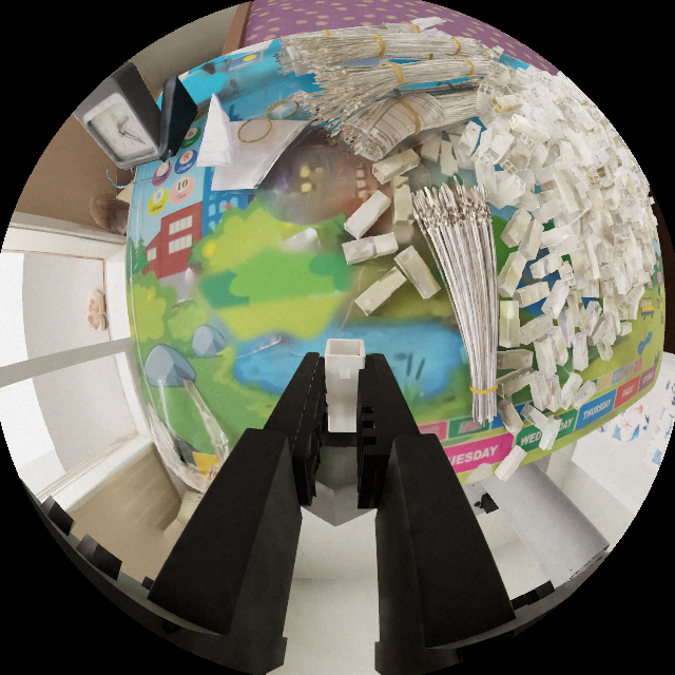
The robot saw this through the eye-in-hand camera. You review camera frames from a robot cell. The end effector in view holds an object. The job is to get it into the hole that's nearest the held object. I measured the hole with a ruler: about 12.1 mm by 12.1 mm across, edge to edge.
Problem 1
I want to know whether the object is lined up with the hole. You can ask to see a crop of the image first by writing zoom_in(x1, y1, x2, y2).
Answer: zoom_in(250, 310, 420, 480)
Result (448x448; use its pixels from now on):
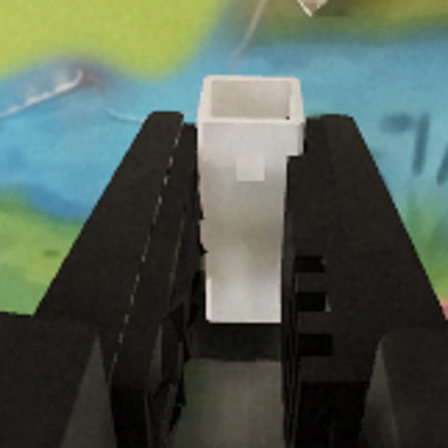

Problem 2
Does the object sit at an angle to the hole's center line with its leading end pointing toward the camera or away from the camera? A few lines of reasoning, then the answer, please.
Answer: If it were straight, the object would be seen about 48° from end-on
It's seen about 45° from end-on
Its back end leans 48 - 45 = 3° toward the camera, so its leading end points away from the camera
Answer: Away

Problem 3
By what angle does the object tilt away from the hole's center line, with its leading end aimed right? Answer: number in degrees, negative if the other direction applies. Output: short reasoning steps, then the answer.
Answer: Leading end at (246, 295)
20 mm back along its center line: (250, 151)
If it were straight, that would be at (246, 147)
The difference has a component of 3.2 px right
At about 10.01 px/mm, that's 3.2 / 10.01 = 0.3 mm
Its back end leans asin(0.3 / 20) = 1° that way, so its leading end points left
Answer: -1

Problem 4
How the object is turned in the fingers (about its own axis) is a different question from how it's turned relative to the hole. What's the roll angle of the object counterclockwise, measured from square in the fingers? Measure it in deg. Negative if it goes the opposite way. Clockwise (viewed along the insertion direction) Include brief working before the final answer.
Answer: Across its leading end, its midline runs from (209, 294) to (284, 295)
Square in the fingers, that would run from (209, 293) to (284, 296)
So it's rolled about 1° counterclockwise
Answer: 1

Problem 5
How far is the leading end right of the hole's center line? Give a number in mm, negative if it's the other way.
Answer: 1.5

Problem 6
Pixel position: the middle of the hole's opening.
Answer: (233, 325)

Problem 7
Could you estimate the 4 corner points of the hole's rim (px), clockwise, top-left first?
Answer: (190, 291), (283, 294), (283, 362), (178, 359)

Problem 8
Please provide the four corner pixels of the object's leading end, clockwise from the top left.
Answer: (211, 269), (283, 270), (285, 322), (206, 321)

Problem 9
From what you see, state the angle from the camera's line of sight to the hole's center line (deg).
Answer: 45

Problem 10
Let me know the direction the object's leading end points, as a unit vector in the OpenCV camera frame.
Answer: [0.00, 0.91, 0.42]

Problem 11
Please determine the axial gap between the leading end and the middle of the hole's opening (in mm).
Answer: 5.4

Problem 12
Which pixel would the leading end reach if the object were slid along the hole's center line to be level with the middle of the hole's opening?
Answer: (246, 327)
